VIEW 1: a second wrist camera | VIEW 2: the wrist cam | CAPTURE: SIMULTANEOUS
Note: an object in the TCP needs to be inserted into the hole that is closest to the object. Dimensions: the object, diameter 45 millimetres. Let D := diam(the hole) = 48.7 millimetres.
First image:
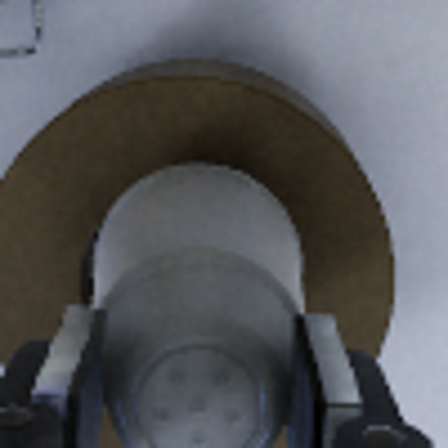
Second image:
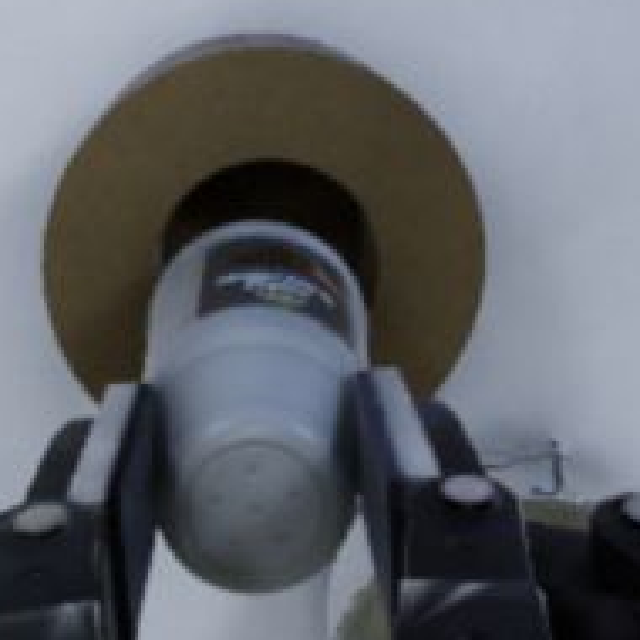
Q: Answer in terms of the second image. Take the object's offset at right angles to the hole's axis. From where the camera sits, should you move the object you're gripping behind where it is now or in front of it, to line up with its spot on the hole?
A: In front
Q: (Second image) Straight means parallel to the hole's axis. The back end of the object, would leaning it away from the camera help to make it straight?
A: Yes
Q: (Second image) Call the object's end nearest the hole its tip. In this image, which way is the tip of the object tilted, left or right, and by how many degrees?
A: Right, 3 degrees
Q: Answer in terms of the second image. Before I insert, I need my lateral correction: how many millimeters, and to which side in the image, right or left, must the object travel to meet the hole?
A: 3.9 mm, right
